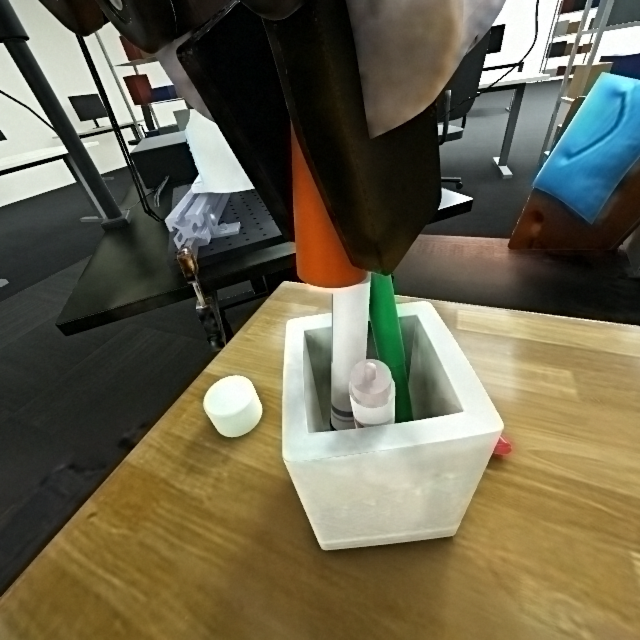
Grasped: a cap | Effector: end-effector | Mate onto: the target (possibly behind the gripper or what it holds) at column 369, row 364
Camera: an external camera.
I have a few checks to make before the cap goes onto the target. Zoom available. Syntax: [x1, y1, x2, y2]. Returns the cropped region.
[240, 220, 440, 420]
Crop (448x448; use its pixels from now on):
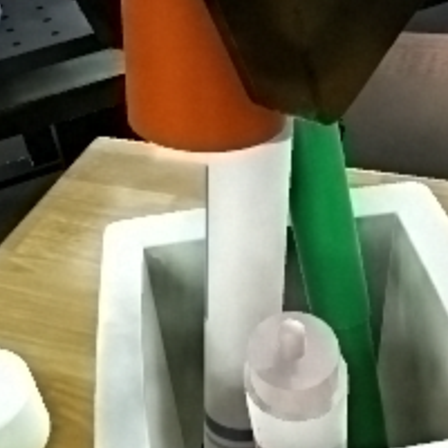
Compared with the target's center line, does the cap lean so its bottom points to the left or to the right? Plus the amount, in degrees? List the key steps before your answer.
Bottom at [207, 117]
10 mm back along its center line: [208, 16]
If it were straight, that would be at [196, 21]
The difference has a component of 12.1 px to the right
At about 11.01 px/mm, that's 12.1 / 11.01 = 1.1 mm
Its tail end leans asin(1.1 / 10) = 6° that way, so its bottom points to the left
Final answer: left, 6 deg
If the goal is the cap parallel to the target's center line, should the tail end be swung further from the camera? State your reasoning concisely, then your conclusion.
Bottom at [207, 117]
10 mm back along its center line: [208, 16]
If it were straight, that would be at [196, 21]
The difference has a component of 5.0 px further from the camera
At about 4.42 px/mm, that's 5.0 / 4.42 = 1.1 mm
Its tail end leans asin(1.1 / 10) = 6° that way, so its bottom points nearer to the camera
Final answer: no
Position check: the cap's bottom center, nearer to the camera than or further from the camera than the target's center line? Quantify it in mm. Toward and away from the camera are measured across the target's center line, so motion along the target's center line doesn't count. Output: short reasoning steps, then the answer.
Bottom at [207, 117], target at [290, 324]
Gap along the axis ≈ 30.3 mm
Pushed straight on, it lands at [231, 322]
Its miss has a component of 5.6 px further from the camera
Scale that way ≈ 5.94 px/mm
Offset = 5.6 / 5.94 = 0.9 mm
Final answer: further, 0.9 mm
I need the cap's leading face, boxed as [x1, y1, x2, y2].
[128, 88, 287, 154]
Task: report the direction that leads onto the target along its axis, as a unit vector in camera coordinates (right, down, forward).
[0.13, 0.77, 0.63]
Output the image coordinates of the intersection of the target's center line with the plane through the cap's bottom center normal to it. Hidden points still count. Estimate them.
[284, 115]
